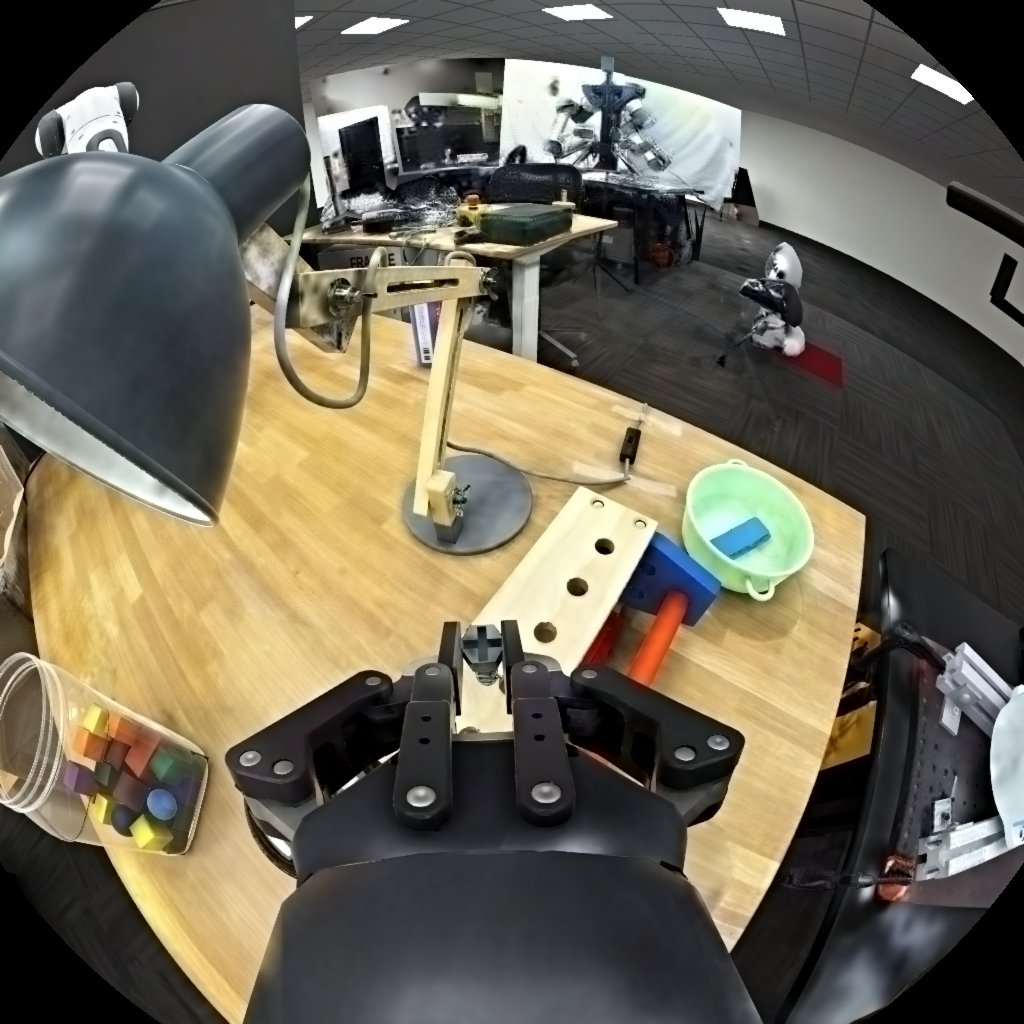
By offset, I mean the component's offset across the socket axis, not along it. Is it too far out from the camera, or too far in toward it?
Too far in toward the camera, 7 mm.
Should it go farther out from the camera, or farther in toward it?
Farther out from the camera, 7 mm.
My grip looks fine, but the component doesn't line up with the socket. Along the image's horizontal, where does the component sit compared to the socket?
To the left of it.
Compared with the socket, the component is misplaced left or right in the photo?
Left
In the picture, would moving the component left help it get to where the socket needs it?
No
